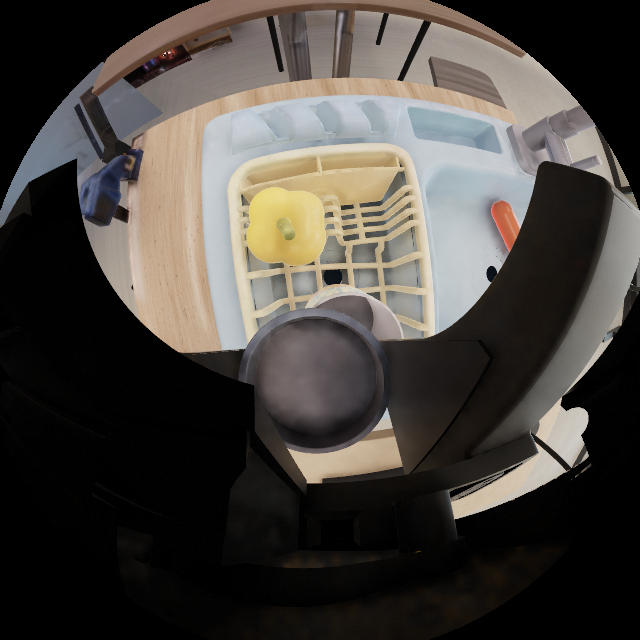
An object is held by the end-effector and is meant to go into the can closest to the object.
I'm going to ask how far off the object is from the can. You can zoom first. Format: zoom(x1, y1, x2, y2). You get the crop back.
zoom(130, 190, 460, 520)
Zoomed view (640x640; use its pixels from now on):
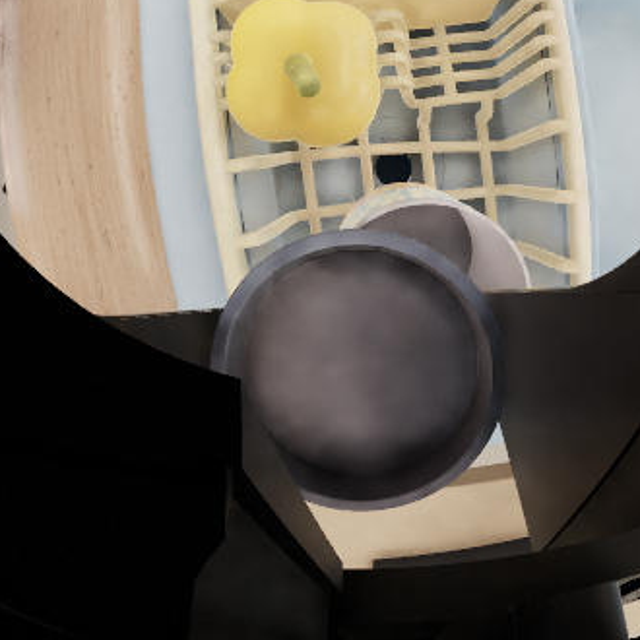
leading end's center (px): (359, 369)
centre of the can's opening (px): (426, 310)
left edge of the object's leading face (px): (242, 381)
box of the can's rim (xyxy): [320, 204, 527, 402]
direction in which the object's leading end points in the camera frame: [0.04, -0.02, 1.00]
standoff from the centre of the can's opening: 21 mm
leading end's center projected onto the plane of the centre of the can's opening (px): (360, 335)

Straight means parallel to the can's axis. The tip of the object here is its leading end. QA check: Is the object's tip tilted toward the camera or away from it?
The tip is tilted 11° away from the camera.

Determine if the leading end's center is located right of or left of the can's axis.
left

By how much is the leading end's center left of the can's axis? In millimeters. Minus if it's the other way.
+19

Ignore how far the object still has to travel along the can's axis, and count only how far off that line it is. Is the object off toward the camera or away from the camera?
away from the camera
